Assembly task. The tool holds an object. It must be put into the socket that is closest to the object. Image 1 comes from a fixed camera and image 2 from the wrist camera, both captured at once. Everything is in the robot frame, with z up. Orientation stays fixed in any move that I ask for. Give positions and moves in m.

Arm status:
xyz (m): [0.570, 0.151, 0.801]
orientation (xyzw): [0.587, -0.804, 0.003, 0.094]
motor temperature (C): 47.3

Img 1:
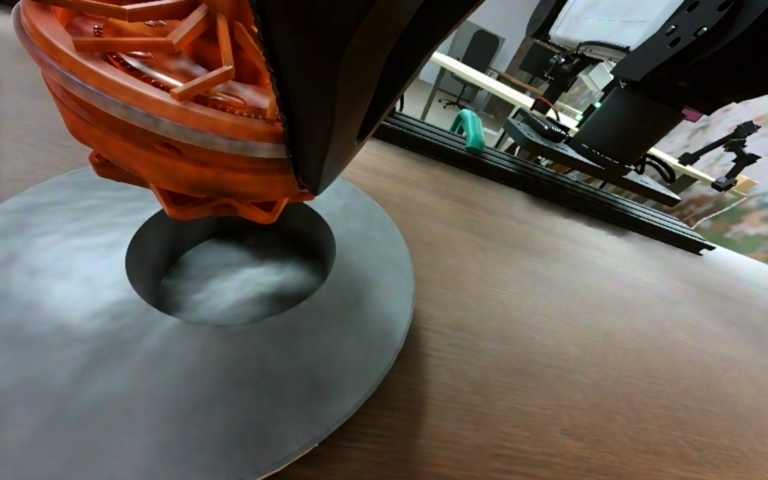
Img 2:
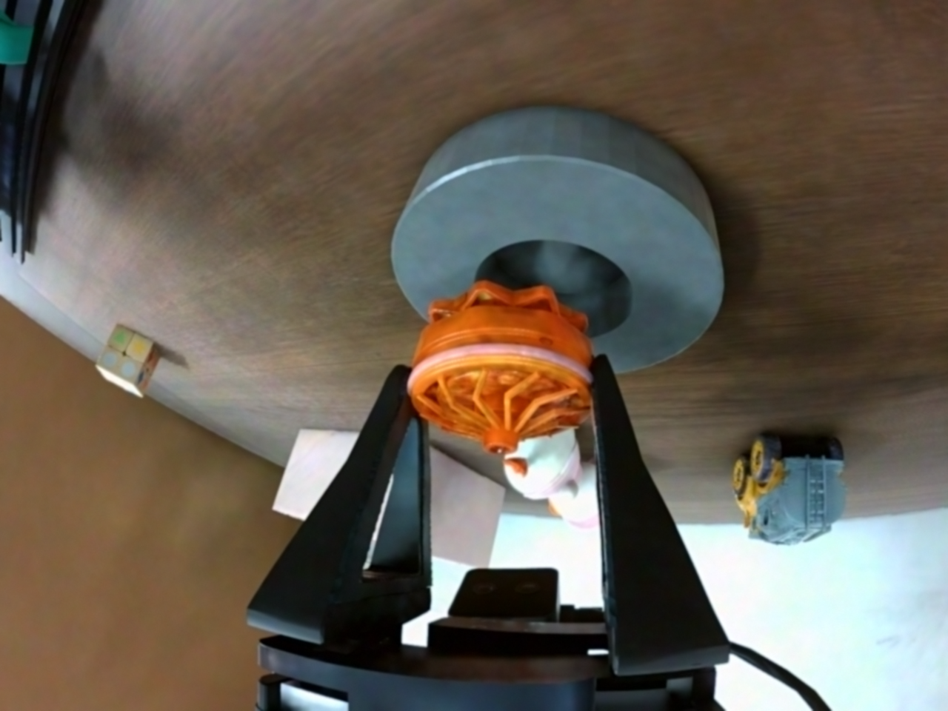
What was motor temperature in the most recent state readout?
47.3 C
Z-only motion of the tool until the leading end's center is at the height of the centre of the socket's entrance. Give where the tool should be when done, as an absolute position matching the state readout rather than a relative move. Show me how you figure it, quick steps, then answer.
Now at [0.570, 0.151, 0.801]
Move by [0.000, 0.000, -0.020]
x: 0.570 + 0.000 = 0.570
y: 0.151 + 0.000 = 0.151
z: 0.801 - 0.020 = 0.781
=> [0.570, 0.151, 0.781]
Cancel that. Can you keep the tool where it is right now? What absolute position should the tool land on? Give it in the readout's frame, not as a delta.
[0.570, 0.151, 0.801]
